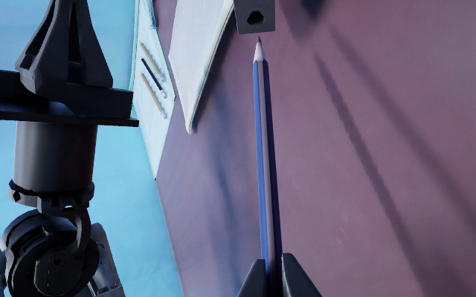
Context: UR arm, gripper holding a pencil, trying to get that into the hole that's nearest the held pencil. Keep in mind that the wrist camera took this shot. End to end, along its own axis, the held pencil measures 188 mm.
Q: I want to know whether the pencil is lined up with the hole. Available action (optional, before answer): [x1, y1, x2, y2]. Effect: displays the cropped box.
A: [210, 0, 310, 100]
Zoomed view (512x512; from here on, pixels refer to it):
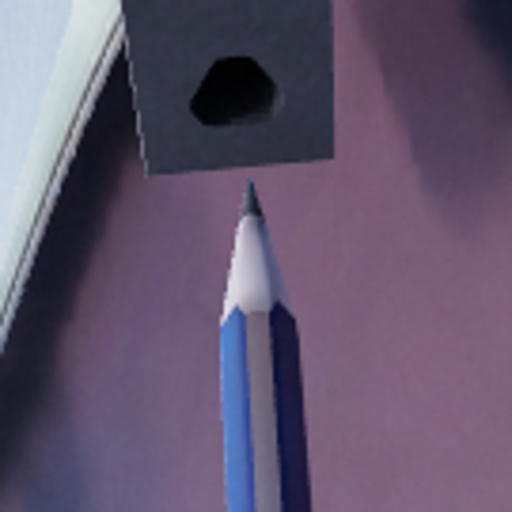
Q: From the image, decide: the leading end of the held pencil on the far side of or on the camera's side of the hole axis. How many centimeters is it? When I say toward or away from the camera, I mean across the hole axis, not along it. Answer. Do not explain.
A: 0.39 cm to the far side
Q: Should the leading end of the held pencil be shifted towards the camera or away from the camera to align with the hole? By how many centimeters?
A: 0.39 cm towards
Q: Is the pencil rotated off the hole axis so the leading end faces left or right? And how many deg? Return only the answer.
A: 1° left
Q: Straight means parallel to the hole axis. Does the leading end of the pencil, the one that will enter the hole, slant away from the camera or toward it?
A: away
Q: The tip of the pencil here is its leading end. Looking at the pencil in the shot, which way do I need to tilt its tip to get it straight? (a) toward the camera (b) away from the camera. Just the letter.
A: a
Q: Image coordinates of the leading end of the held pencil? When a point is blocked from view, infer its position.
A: [249, 180]
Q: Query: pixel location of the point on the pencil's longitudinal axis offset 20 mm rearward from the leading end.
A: [258, 335]
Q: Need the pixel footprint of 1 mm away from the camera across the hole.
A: 8.0
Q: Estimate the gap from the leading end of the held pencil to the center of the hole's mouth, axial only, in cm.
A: 0.70
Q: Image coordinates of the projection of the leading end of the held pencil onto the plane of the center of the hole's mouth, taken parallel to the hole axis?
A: [247, 125]
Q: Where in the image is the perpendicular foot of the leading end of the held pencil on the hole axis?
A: [238, 150]
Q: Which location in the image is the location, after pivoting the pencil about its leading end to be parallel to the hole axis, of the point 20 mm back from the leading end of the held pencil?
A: [257, 346]
